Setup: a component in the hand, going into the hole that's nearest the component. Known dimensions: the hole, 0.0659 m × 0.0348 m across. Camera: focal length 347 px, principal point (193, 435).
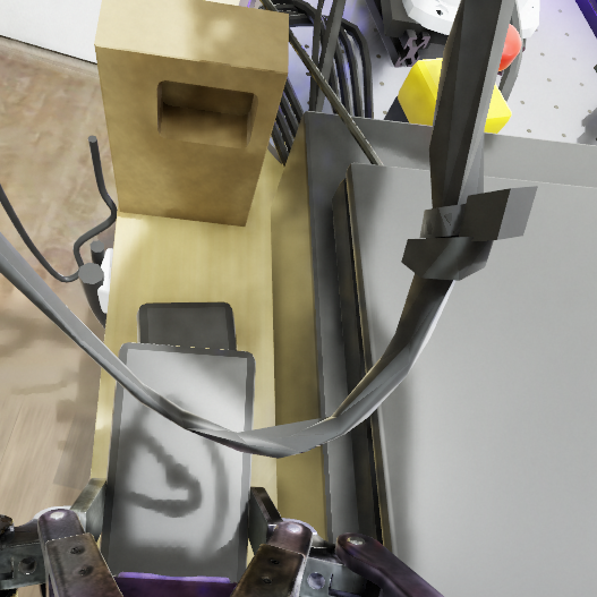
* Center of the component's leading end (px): (187, 355)
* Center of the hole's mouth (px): (205, 117)
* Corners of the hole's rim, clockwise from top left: (156, 79), (260, 94), (247, 149), (157, 137)
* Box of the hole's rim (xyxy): [156, 79, 260, 149]
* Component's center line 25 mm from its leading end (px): (184, 403)
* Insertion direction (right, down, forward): [0.07, -0.97, 0.22]
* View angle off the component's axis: 70°
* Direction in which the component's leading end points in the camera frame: [0.07, -0.99, 0.13]
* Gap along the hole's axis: 184.3 mm
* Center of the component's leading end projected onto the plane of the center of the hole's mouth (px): (208, 83)
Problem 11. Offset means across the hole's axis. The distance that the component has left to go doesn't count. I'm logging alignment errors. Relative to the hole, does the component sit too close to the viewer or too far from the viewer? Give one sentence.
It sits too close to the viewer.
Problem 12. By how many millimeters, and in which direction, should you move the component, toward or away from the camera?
19.2 mm away from the camera
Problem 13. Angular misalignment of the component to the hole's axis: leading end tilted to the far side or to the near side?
Near side
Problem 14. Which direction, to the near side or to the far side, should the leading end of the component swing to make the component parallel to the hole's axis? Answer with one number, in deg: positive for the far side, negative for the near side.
5
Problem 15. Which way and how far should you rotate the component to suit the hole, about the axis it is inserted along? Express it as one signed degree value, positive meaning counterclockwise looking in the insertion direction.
-2°
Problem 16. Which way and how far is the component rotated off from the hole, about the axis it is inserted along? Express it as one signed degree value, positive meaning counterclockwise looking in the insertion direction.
+2°
